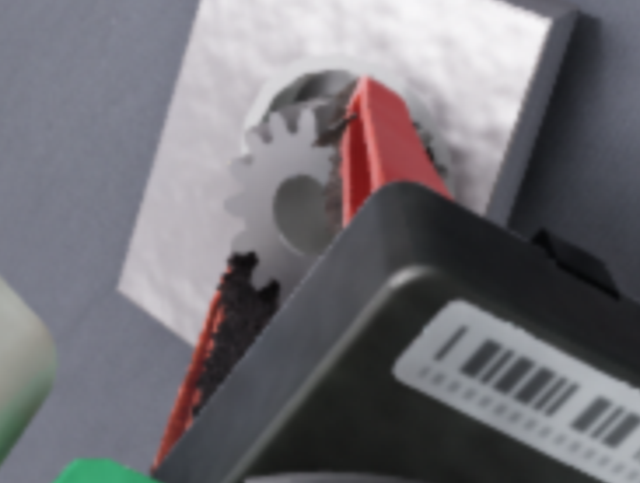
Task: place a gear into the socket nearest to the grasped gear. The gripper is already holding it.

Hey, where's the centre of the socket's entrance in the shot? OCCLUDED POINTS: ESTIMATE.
[339, 173]
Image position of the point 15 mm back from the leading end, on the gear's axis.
[331, 202]
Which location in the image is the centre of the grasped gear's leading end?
[365, 185]
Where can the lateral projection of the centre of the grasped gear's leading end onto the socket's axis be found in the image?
[334, 176]
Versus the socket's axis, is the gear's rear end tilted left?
Yes
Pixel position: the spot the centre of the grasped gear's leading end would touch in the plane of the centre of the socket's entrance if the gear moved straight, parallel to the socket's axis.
[371, 181]
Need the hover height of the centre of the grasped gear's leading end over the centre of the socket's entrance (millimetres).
3.0
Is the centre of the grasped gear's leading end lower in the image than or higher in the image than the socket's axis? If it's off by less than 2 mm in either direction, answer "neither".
neither
